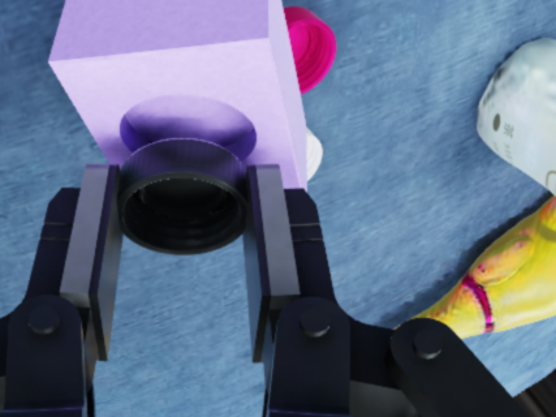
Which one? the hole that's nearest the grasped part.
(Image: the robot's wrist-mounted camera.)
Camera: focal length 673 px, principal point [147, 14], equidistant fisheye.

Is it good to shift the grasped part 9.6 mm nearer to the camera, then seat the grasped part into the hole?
Not yet. Tilt the grasped part's rear end 3.6° to the left and 10.8° further from the camera, pivoting on its leading end. Then make that move, and push it straight in.

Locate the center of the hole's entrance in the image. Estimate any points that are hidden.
[187, 136]

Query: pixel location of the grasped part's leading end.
[183, 180]

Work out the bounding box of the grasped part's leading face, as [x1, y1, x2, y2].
[118, 135, 248, 219]

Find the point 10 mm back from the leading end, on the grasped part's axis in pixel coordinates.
[182, 215]

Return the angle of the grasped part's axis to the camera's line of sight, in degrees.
49.0°

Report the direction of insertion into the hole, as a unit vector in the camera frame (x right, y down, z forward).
[0.12, -0.71, 0.69]

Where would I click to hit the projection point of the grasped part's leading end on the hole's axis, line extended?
[185, 158]

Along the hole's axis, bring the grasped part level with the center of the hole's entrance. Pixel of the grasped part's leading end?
[185, 160]

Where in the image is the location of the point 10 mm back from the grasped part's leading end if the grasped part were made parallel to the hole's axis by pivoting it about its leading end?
[178, 220]
